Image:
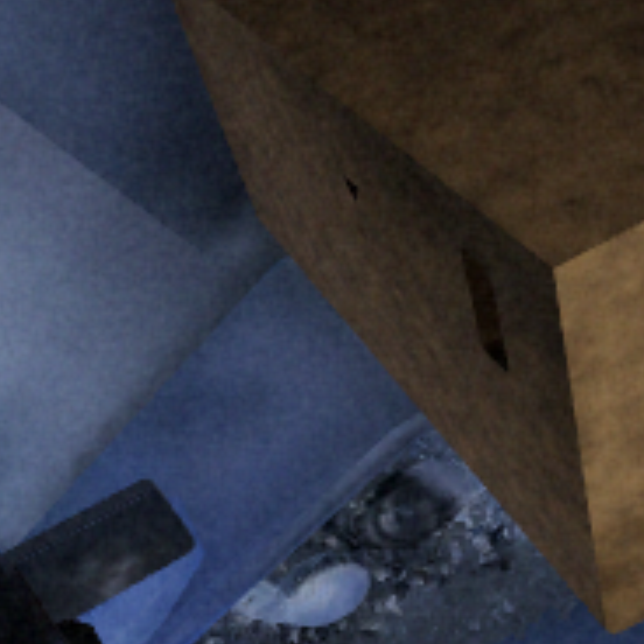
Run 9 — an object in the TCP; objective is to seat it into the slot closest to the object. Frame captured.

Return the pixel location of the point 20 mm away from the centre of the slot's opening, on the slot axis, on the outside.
(270, 422)
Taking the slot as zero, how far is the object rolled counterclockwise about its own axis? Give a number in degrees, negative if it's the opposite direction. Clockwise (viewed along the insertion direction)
0.6
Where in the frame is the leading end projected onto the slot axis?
(162, 478)
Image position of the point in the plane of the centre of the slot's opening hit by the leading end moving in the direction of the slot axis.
(519, 337)
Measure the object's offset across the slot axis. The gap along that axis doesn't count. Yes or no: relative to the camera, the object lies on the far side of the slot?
No
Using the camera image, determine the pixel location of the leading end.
(176, 511)
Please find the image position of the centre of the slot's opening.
(485, 312)
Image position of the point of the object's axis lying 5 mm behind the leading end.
(124, 540)
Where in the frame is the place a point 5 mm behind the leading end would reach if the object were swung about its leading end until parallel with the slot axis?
(123, 538)
